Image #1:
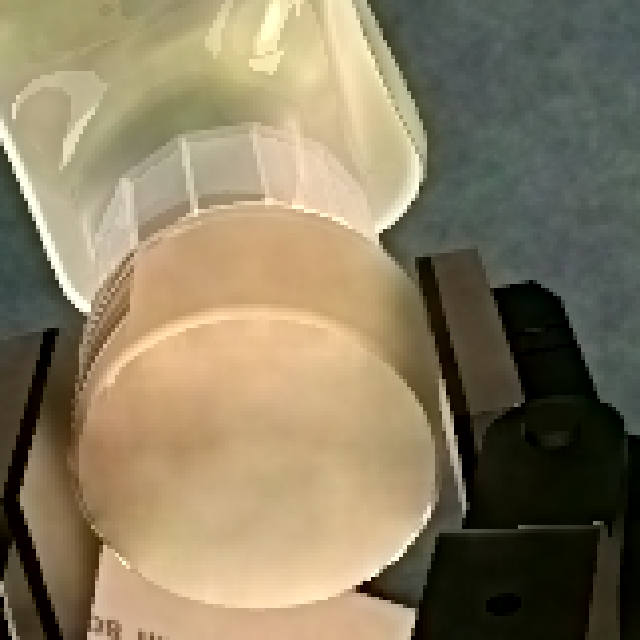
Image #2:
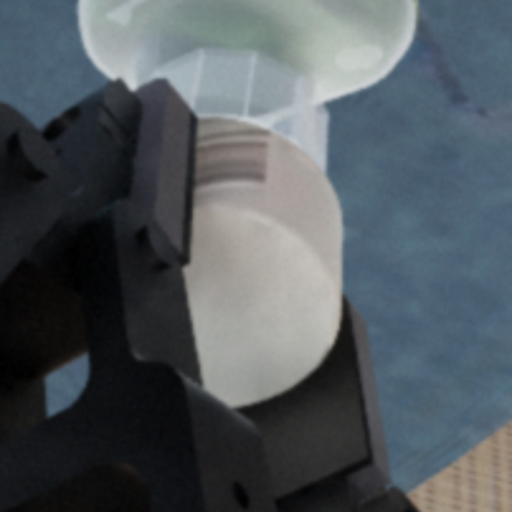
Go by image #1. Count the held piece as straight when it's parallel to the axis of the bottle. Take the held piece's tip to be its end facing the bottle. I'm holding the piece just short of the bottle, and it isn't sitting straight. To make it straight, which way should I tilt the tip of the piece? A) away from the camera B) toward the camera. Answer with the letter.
B
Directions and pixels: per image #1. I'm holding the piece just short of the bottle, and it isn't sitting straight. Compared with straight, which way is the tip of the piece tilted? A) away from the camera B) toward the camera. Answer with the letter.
A
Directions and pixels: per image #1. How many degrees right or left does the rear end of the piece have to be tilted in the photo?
6° right.
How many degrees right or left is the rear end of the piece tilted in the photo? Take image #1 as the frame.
6° left.
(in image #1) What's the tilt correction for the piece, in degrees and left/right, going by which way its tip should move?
6° left
